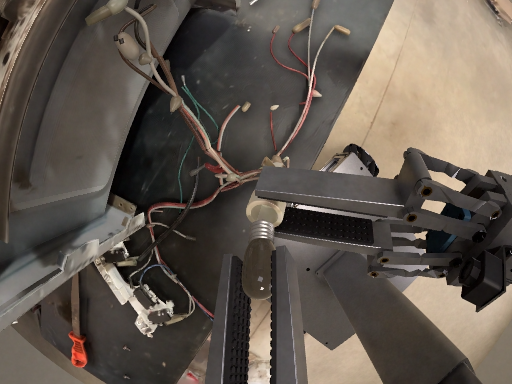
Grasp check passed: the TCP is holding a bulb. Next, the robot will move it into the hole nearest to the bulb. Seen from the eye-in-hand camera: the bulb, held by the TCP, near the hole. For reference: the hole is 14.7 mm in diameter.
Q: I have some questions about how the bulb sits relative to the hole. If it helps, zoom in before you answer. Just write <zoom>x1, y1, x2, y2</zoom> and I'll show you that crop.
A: <zoom>170, 170, 310, 310</zoom>
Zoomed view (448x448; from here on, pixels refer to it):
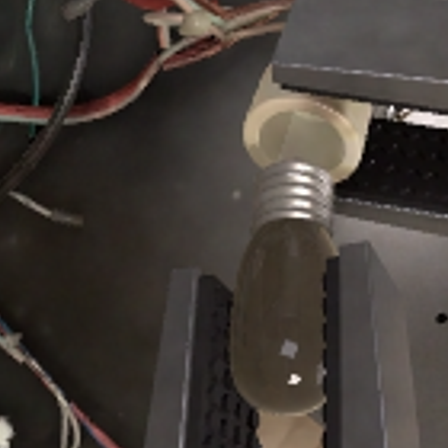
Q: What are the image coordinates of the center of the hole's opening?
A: (300, 145)
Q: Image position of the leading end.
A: (294, 162)
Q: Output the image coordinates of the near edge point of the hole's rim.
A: (310, 115)
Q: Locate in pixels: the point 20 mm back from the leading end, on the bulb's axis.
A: (291, 260)
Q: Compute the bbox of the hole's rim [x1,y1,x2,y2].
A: [258, 112, 343, 176]
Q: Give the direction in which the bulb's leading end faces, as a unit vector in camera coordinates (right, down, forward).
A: [0.05, -0.71, 0.70]
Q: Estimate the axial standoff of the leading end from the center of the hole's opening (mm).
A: 2
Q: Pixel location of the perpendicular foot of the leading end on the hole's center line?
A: (297, 155)
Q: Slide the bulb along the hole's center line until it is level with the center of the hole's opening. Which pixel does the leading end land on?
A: (297, 152)
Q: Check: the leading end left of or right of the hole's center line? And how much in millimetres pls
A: 0 mm
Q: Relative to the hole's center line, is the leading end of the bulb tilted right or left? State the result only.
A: Left
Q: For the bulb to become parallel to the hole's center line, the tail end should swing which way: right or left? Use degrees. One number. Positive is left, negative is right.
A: 12
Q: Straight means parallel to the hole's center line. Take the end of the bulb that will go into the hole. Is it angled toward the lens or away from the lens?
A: Toward the lens
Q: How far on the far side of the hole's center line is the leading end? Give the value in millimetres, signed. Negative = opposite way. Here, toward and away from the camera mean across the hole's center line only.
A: 2
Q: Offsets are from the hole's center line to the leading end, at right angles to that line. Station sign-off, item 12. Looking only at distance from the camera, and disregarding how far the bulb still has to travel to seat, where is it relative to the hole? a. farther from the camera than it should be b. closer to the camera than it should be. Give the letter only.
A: a
